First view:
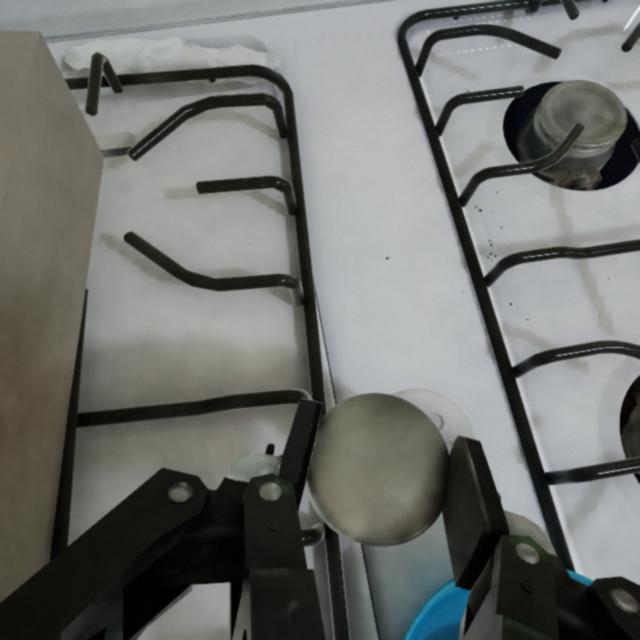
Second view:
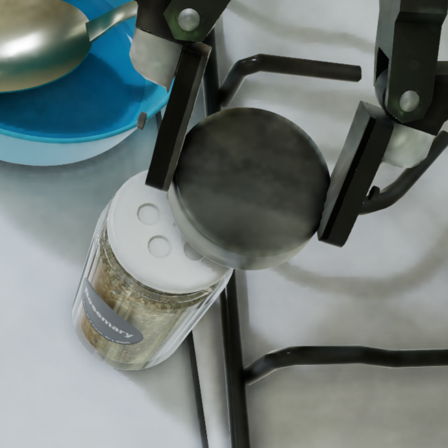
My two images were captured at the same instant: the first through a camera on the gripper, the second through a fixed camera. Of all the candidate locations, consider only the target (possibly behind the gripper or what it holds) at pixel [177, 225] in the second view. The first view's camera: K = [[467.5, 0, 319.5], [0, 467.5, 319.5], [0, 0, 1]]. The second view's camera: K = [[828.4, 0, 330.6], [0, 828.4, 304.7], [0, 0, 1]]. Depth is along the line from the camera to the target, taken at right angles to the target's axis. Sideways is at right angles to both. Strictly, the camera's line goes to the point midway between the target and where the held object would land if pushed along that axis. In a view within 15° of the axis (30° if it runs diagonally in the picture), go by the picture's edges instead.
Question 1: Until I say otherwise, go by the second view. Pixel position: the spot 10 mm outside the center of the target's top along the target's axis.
(185, 211)

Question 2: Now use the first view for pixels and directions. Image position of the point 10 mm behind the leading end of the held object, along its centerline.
(377, 466)

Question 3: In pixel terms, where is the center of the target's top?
(421, 442)

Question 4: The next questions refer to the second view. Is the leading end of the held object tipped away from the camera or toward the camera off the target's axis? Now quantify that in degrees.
5° away

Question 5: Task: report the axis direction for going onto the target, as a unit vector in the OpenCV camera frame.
[-0.37, 0.30, 0.88]

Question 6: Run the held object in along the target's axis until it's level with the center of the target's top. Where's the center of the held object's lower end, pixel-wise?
(240, 205)

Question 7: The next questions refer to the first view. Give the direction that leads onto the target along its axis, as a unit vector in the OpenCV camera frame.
[0.00, 0.35, 0.94]

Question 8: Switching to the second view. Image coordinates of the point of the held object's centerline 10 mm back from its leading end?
(252, 184)

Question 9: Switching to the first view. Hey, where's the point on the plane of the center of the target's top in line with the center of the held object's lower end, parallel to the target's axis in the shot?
(369, 470)

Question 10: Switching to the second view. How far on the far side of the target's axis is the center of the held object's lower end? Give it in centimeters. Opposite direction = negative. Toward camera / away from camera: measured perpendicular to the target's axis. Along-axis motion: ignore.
1.6

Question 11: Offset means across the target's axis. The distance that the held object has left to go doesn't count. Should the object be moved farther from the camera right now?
No

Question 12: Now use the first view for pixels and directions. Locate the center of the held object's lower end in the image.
(371, 469)

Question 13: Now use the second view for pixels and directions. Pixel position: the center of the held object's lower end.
(245, 197)

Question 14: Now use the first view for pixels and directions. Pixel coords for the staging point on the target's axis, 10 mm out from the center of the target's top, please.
(428, 439)

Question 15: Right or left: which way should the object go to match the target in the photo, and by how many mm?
Right, 18 mm
